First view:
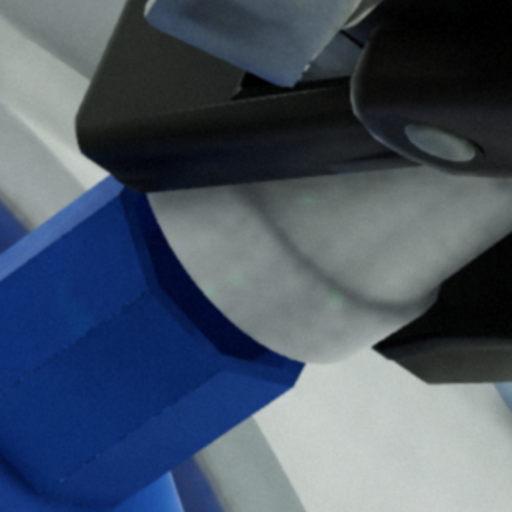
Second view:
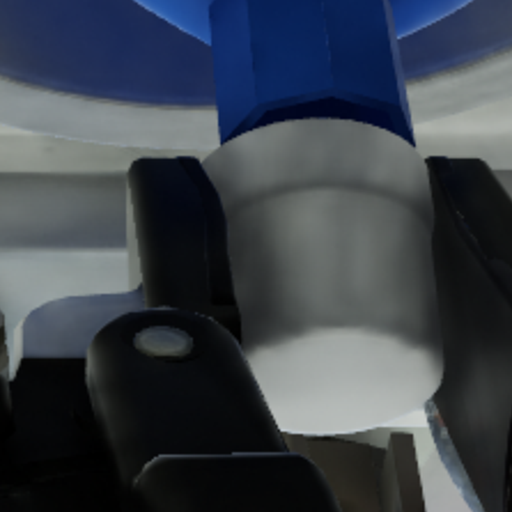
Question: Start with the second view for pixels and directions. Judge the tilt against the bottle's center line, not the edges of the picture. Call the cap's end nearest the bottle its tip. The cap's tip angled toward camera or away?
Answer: away

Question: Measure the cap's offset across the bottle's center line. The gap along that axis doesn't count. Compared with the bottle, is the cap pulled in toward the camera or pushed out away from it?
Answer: Pushed out

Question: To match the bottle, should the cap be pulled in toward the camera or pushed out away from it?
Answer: Pulled in

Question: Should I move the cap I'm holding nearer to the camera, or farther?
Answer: I should move it nearer.

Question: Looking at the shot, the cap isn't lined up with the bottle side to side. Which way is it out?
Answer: Left

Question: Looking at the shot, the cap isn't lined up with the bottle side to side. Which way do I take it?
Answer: Right

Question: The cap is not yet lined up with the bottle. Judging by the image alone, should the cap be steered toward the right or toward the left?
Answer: Toward the right
